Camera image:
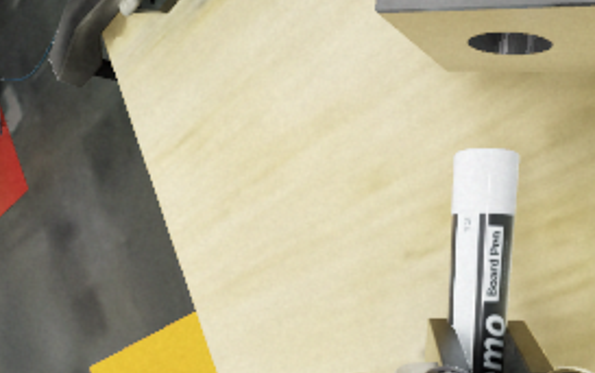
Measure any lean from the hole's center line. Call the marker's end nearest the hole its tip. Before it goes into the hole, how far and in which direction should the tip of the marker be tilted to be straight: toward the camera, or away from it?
6° toward the camera
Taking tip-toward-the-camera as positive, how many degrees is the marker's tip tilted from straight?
-6 degrees
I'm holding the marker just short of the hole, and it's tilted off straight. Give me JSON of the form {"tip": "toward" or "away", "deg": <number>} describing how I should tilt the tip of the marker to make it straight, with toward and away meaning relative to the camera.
{"tip": "toward", "deg": 6}
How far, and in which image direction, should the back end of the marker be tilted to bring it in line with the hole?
4° to the left
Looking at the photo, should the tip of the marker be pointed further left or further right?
It should be pointed further right.
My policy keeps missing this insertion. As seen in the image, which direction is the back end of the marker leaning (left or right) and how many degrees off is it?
Right, 4 degrees
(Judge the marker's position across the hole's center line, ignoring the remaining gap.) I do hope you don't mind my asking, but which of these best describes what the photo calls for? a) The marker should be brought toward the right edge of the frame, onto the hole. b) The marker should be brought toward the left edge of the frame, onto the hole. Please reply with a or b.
a
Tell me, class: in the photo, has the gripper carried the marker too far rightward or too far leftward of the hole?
It has carried it too far leftward.
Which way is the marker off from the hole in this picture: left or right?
left
